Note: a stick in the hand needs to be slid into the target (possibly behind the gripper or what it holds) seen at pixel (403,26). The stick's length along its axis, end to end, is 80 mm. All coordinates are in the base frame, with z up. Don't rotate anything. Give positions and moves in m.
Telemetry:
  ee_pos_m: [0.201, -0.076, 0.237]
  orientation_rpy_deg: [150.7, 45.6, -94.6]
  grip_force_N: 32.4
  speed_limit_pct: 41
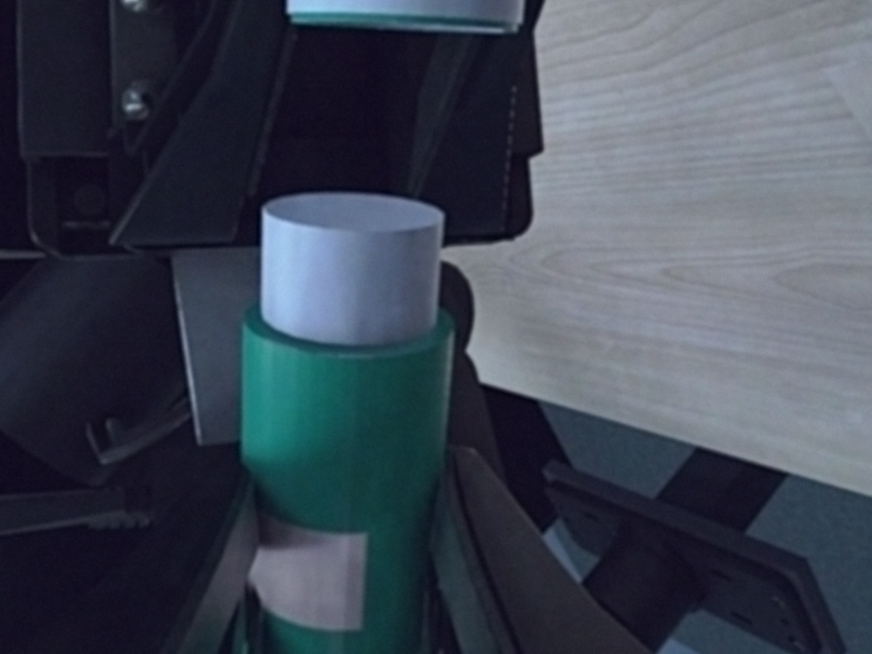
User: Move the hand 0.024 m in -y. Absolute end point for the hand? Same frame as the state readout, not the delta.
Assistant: [0.201, -0.100, 0.237]
